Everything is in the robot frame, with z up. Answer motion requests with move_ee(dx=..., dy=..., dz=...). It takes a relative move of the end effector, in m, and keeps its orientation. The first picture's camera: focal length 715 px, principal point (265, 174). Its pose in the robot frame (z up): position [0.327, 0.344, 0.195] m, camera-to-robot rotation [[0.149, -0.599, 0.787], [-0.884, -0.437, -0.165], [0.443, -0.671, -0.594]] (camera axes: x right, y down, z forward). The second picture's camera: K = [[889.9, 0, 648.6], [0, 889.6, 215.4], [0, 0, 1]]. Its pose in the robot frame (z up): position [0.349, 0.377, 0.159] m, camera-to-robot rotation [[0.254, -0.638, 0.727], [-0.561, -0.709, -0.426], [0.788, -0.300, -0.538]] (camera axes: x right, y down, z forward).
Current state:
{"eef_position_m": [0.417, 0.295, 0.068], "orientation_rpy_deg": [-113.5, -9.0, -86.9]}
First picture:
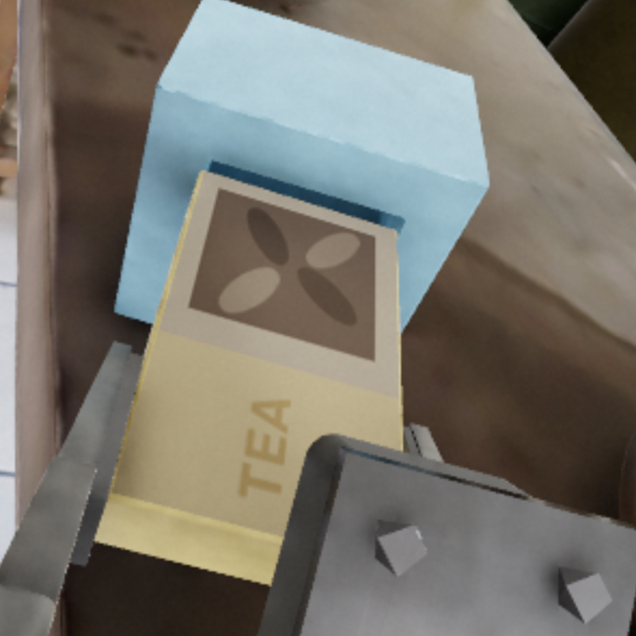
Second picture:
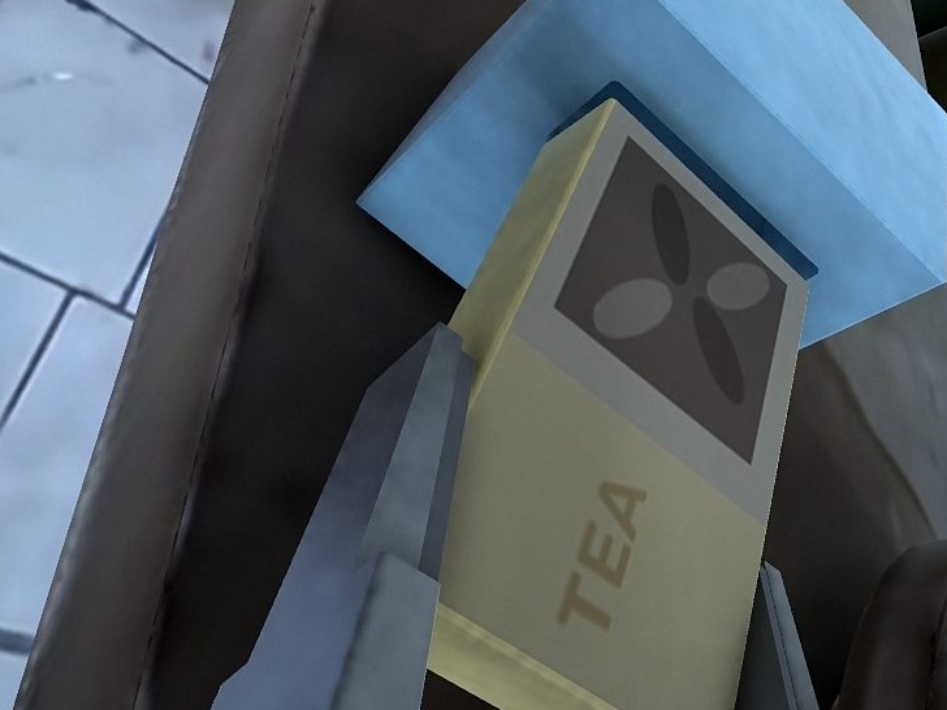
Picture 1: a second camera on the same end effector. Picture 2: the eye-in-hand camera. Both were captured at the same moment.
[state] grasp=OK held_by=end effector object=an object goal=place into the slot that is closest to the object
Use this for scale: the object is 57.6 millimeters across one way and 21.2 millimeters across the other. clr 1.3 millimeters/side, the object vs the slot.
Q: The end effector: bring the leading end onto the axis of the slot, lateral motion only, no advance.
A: move_ee(dx=0.000, dy=-0.003, dz=-0.003)
